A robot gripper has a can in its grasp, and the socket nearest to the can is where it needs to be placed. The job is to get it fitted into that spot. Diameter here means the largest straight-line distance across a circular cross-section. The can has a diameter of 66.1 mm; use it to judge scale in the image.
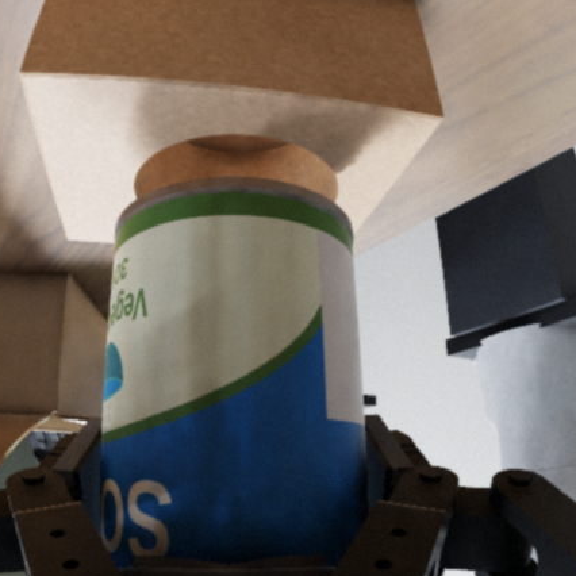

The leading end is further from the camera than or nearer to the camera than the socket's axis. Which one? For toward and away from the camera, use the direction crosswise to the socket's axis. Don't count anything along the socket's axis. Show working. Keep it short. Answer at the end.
Leading end at (233, 239), socket at (236, 194)
Gap along the axis ≈ 25.0 mm
Pushed straight in, it lands at (235, 164)
Its miss has a component of 30.1 px nearer to the camera
Scale that way ≈ 1.65 px/mm
Offset = 30.1 / 1.65 = 18.2 mm
=> nearer

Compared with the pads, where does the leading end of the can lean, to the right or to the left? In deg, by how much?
0°

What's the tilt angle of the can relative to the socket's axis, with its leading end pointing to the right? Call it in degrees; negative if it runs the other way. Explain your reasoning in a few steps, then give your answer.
Leading end at (233, 239)
50 mm back along its center line: (233, 420)
If it were straight, that would be at (231, 421)
The difference has a component of 2.1 px to the right
At about 3.99 px/mm, that's 2.1 / 3.99 = 0.5 mm
Its tail end leans asin(0.5 / 50) = 1° that way, so its leading end points to the left
=> -1

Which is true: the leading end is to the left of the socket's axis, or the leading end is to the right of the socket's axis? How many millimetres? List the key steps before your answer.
Leading end at (233, 239), socket at (236, 194)
Gap along the axis ≈ 25.0 mm
Pushed straight in, it lands at (235, 164)
Its miss has a component of 1.2 px to the left
Scale that way ≈ 3.18 px/mm
Offset = 1.2 / 3.18 = 0.4 mm
=> 0.4 mm left
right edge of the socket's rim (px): (337, 197)
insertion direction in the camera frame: [0.00, -0.93, 0.36]
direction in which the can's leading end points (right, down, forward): [-0.01, -0.93, 0.37]
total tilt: 1°
